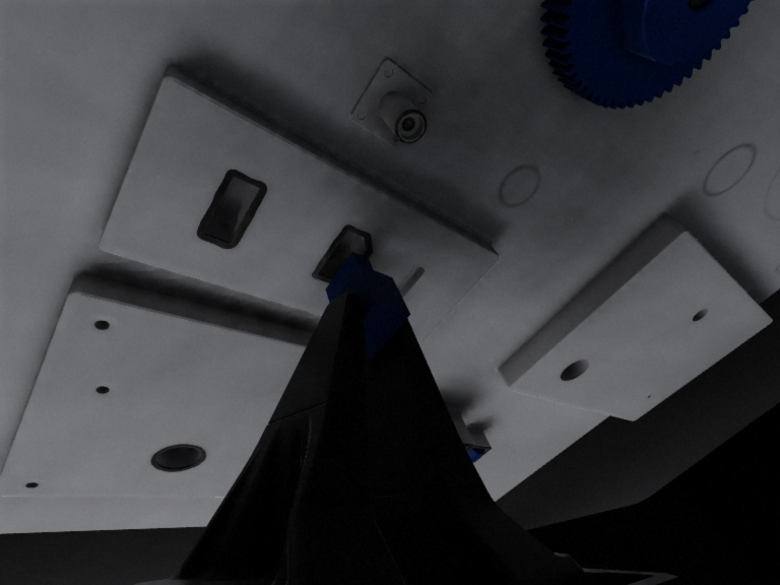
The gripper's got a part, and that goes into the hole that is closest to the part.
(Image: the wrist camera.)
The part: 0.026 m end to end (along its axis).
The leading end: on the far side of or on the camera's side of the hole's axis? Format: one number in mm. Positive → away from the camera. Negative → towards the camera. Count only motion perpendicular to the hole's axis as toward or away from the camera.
3.9
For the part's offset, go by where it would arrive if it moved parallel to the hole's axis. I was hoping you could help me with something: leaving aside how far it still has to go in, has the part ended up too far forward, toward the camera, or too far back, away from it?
back
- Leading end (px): (349, 275)
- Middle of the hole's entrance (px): (345, 258)
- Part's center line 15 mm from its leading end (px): (361, 306)
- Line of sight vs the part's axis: 42°
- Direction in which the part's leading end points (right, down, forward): [-0.31, -0.65, 0.70]
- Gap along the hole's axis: 3.8 mm
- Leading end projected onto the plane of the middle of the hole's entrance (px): (346, 267)
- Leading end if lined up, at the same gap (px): (348, 265)
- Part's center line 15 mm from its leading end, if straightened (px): (360, 306)
